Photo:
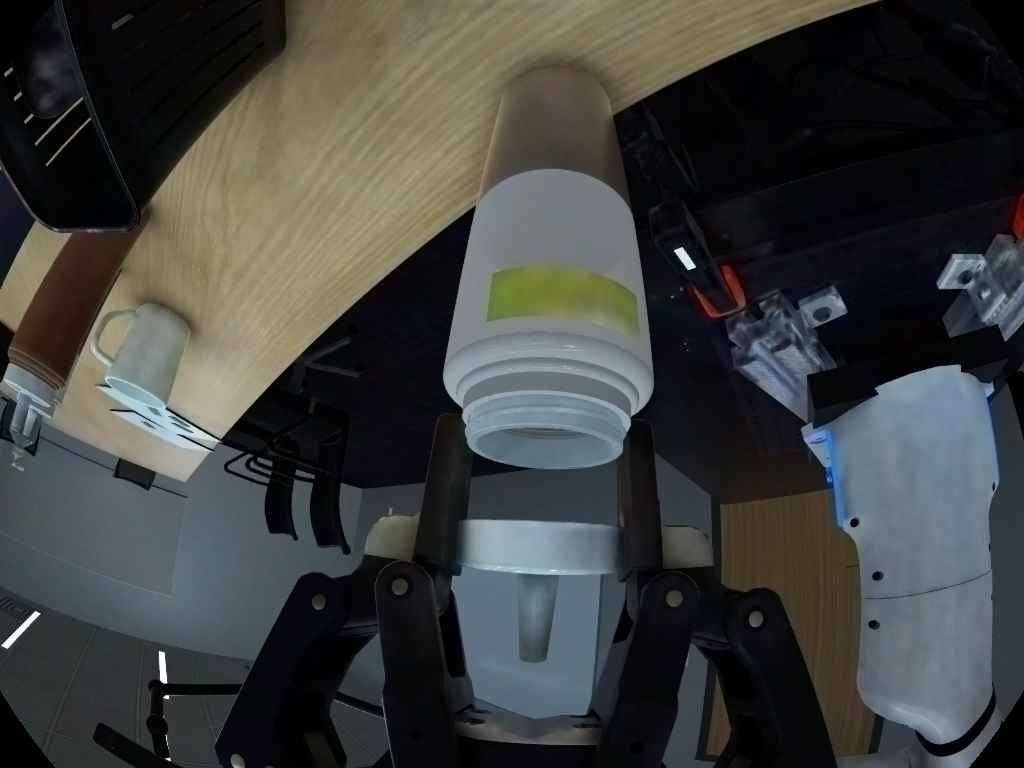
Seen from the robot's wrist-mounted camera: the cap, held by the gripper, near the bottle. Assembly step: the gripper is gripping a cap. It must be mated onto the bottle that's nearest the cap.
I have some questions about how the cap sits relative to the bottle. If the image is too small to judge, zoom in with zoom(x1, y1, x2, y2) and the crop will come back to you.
zoom(380, 350, 760, 730)
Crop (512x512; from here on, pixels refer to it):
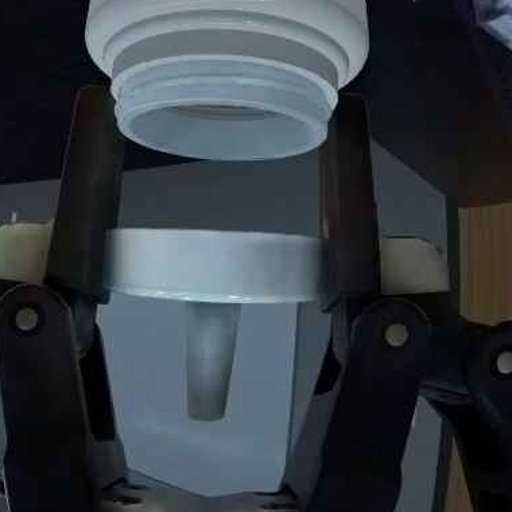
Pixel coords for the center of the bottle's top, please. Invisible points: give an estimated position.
(222, 136)
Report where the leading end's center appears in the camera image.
(216, 238)
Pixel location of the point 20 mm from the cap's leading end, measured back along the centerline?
(210, 346)
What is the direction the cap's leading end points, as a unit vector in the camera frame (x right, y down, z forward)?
[0.06, -0.92, 0.40]
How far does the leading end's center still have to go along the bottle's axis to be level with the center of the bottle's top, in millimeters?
15.0 mm
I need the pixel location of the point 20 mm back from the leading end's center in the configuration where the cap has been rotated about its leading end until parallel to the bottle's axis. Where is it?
(209, 347)
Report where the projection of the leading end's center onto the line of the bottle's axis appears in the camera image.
(216, 228)
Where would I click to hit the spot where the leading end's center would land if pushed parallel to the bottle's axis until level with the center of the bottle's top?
(221, 158)
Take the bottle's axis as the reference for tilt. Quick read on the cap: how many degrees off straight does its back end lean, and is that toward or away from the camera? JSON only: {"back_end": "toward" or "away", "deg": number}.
{"back_end": "away", "deg": 2}
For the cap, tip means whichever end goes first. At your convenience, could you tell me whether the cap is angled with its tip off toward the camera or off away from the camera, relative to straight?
Toward
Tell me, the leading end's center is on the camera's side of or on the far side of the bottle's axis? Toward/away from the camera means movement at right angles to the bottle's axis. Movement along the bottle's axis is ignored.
Far side
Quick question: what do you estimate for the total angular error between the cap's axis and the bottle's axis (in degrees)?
2
